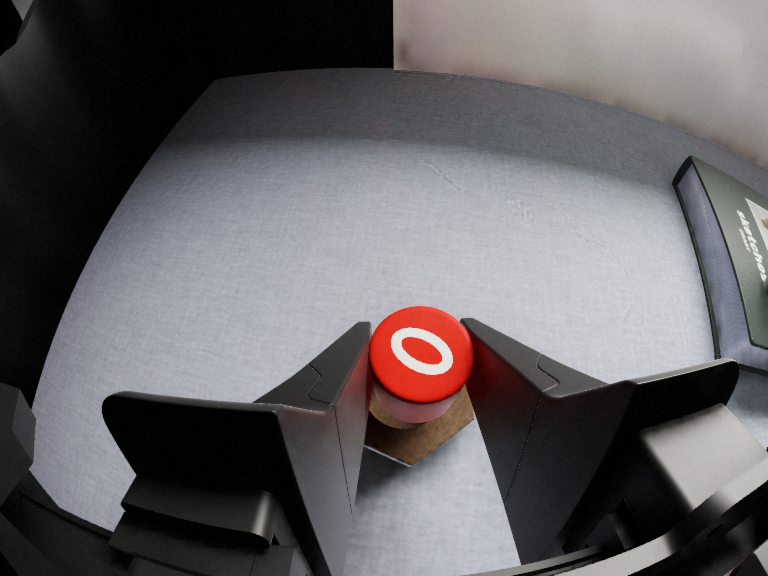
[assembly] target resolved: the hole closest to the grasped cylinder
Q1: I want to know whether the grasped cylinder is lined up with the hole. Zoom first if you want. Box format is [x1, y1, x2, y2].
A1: [300, 290, 500, 490]
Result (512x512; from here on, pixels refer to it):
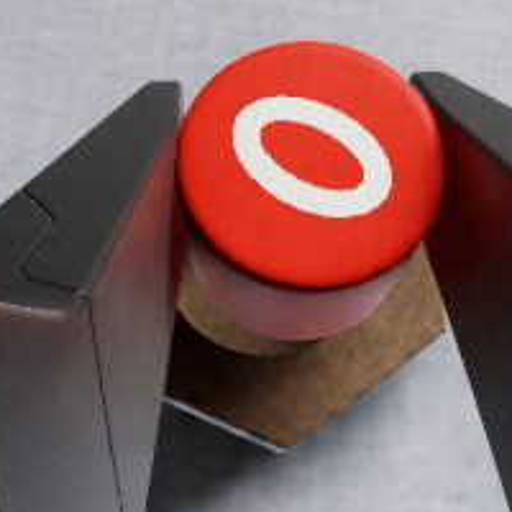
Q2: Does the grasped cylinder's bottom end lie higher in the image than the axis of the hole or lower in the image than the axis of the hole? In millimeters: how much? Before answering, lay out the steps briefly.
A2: Leading end at x=296, y=237, hole at x=266, y=254
Gap along the axis ≈ 11.3 mm
Pushed straight in, it lands at x=291, y=257
Its miss has a component of 3.8 px toward the bottom of the picture
Scale that way ≈ 6.66 px/mm
Offset = 3.8 / 6.66 = 0.6 mm
=> 0.6 mm lower
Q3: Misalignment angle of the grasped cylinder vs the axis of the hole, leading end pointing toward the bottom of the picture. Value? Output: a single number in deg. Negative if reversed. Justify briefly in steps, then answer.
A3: Leading end at x=296, y=237
20 mm back along its center line: x=306, y=186
If it were straight, that would be at x=306, y=192
The difference has a component of 5.7 px toward the top of the picture
At about 8.47 px/mm, that's 5.7 / 8.47 = 0.7 mm
Its top leans asin(0.7 / 20) = 2° that way, so its leading end points toward the bottom of the picture
=> 2
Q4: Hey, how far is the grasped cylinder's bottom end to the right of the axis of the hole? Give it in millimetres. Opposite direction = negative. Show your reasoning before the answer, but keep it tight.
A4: Leading end at x=296, y=237, hole at x=266, y=254
Gap along the axis ≈ 11.3 mm
Pushed straight in, it lands at x=291, y=257
Its miss has a component of 25.4 px to the right
Scale that way ≈ 6.94 px/mm
Offset = 25.4 / 6.94 = 3.7 mm
=> 3.7
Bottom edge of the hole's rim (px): x=268, y=355
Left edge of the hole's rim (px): x=163, y=255
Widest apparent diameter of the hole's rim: 205 px
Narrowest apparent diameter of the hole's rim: 196 px
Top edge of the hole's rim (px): x=264, y=158
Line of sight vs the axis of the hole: 14 degrees
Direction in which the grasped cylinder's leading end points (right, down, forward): [0.03, 0.53, 0.85]
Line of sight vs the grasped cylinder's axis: 17 degrees
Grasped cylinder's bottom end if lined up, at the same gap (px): x=268, y=234
